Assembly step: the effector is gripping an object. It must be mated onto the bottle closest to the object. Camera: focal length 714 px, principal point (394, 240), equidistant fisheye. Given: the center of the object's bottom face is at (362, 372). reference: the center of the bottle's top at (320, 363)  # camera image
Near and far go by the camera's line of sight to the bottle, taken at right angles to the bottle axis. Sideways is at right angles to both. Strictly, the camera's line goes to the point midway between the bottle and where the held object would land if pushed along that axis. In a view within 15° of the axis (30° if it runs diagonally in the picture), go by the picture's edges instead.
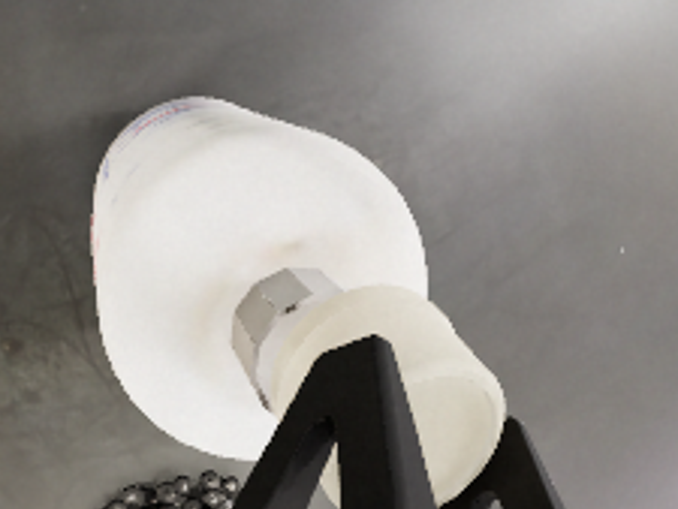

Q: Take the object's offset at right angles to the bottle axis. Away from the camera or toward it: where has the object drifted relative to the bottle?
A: Toward it
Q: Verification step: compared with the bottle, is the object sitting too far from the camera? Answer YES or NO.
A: NO
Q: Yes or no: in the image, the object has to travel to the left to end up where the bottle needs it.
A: Yes
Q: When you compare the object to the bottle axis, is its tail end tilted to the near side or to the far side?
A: far side
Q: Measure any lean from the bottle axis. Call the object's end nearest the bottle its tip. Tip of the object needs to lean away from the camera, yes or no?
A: Yes
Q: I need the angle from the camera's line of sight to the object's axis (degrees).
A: 42
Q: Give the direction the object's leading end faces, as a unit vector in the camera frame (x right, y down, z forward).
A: [-0.43, -0.40, 0.81]
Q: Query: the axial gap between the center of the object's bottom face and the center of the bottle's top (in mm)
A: 17
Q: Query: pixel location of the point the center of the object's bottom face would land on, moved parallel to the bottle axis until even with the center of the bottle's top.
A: (334, 341)
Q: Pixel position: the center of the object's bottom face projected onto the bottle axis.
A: (347, 395)
